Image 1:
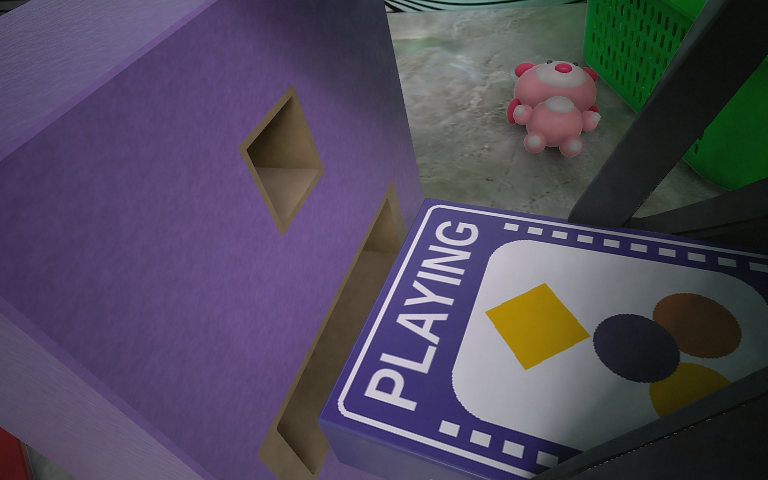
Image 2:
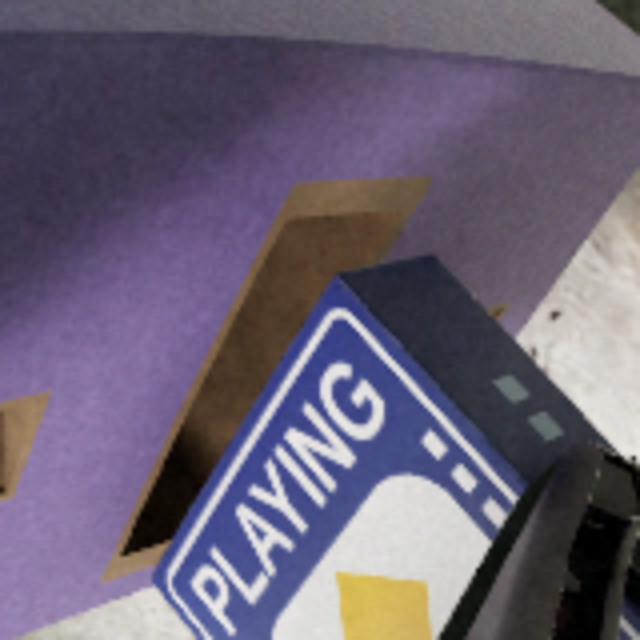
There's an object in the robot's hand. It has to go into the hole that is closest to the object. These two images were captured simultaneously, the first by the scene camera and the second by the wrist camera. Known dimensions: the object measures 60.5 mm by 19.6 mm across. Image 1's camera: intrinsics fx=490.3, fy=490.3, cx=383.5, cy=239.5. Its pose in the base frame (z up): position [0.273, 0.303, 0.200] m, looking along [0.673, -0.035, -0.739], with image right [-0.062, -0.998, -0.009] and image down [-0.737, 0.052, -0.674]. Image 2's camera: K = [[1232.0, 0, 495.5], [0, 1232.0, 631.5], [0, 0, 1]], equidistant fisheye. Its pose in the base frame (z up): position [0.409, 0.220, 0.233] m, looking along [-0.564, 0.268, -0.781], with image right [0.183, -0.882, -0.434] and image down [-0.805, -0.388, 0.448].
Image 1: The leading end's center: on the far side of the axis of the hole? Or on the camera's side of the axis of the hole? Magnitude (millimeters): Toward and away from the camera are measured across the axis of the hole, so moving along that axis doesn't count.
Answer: Camera's side, 0.7 mm
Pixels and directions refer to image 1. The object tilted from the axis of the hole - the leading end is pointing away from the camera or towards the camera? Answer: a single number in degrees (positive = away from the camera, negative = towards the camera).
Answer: -2
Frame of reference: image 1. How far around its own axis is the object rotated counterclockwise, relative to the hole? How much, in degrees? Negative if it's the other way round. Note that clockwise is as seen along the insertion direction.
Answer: 0
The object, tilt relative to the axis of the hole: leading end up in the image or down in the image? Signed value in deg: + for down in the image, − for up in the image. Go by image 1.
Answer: -5
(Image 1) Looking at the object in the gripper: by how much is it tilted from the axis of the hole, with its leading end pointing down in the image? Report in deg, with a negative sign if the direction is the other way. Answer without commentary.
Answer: -5
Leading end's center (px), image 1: (385, 315)
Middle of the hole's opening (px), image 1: (354, 321)
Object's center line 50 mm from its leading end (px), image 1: (628, 376)
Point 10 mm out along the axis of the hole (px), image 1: (395, 327)
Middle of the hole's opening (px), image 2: (250, 392)
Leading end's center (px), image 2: (277, 424)
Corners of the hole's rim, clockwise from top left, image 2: (286, 218), (406, 209), (226, 522), (119, 558)
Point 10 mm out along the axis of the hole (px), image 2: (292, 442)
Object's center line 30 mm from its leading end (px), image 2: (420, 590)
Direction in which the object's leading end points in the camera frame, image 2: [-0.65, -0.75, 0.11]
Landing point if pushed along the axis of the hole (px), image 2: (245, 386)
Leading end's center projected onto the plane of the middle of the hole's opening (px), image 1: (355, 310)
